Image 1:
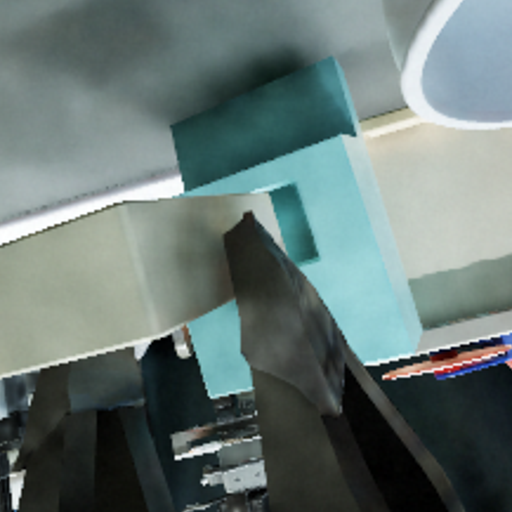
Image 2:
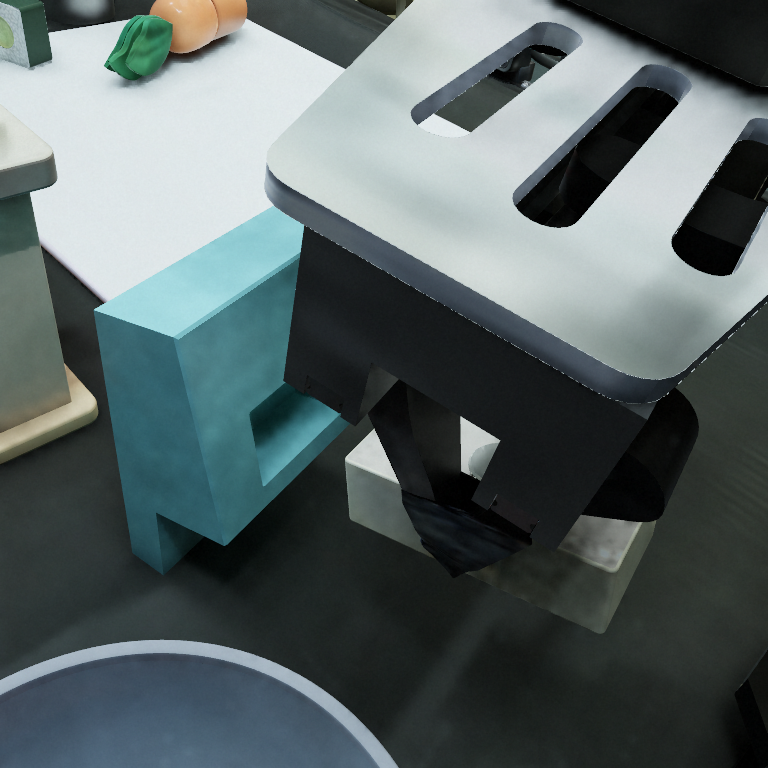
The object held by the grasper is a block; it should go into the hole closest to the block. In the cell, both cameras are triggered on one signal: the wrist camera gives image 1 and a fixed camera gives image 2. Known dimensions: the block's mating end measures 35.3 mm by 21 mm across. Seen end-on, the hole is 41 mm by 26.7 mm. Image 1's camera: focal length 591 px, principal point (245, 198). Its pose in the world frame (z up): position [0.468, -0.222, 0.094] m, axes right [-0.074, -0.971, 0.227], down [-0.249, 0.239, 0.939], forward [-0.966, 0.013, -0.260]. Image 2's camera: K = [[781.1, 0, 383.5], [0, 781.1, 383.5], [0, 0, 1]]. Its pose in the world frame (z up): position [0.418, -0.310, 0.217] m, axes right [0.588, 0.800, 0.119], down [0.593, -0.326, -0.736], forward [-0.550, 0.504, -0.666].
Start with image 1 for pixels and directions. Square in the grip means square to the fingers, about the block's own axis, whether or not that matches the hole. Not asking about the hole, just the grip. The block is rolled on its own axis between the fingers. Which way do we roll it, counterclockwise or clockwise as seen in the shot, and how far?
Counterclockwise, 5.6°
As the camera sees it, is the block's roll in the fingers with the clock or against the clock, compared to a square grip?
with the clock
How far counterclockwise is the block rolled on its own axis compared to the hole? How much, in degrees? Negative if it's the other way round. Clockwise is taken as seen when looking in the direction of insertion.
-0.9
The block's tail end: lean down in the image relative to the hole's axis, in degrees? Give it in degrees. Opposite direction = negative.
-0.6
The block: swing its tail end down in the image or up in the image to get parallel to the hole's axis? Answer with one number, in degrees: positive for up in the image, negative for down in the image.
-0.6
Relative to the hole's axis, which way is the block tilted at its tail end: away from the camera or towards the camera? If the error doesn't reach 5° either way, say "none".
none
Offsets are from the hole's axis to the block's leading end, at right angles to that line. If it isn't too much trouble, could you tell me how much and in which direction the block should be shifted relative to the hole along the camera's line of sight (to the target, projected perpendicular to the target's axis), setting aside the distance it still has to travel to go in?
4.5 mm away from the camera
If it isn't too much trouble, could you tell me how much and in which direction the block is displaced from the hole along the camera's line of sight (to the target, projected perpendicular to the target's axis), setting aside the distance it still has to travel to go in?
4.5 mm toward the camera
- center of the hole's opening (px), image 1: (247, 237)
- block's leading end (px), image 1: (221, 247)
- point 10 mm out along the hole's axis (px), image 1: (235, 241)
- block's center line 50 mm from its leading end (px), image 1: (115, 277)
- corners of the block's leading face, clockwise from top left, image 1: (155, 228), (269, 190), (293, 269), (176, 301)
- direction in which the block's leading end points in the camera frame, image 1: [0.36, -0.03, 0.93]
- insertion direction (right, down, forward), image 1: [0.37, -0.05, 0.93]
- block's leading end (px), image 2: (381, 451)
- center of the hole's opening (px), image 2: (301, 411)
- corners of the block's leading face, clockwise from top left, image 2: (341, 458), (415, 386), (415, 445), (346, 519)
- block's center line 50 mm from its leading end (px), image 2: (557, 520)
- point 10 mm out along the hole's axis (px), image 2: (329, 421)
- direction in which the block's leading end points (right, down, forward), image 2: [-0.84, -0.29, 0.46]
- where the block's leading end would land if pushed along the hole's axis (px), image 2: (291, 417)
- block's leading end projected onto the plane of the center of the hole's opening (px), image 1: (261, 235)
